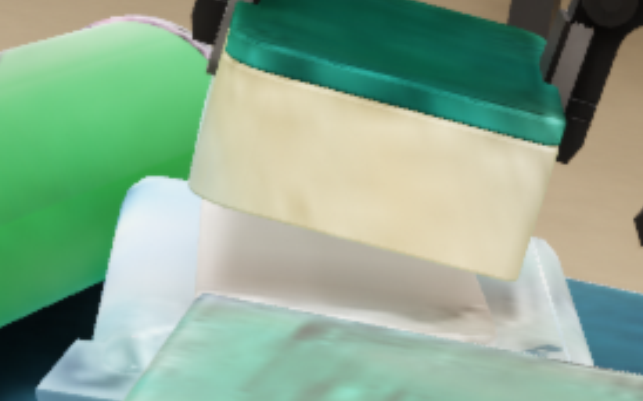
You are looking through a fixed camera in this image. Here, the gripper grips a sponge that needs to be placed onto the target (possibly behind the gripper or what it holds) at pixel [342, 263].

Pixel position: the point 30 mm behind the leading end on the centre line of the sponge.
[390, 62]
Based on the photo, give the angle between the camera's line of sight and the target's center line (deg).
74.8°
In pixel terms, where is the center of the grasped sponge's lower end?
[353, 187]
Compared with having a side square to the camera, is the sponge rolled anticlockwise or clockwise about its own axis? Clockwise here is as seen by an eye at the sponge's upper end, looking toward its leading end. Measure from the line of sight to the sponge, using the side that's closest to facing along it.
anticlockwise
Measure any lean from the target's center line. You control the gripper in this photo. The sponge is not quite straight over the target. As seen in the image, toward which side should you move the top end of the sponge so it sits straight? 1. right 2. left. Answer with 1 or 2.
2
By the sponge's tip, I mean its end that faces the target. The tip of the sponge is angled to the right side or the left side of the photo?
It is angled to the left side.
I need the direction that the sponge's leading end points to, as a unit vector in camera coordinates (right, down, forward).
[-0.25, 0.92, 0.30]
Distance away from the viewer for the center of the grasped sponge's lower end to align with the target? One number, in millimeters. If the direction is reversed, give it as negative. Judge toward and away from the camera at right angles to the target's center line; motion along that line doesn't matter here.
-0.3
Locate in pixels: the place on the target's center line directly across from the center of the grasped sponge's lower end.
[354, 187]
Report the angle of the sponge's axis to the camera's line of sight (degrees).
77.4°
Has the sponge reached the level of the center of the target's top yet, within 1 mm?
no
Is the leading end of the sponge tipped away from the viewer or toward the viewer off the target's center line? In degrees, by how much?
toward, 1.3°
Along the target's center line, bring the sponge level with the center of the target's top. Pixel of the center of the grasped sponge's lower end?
[341, 263]
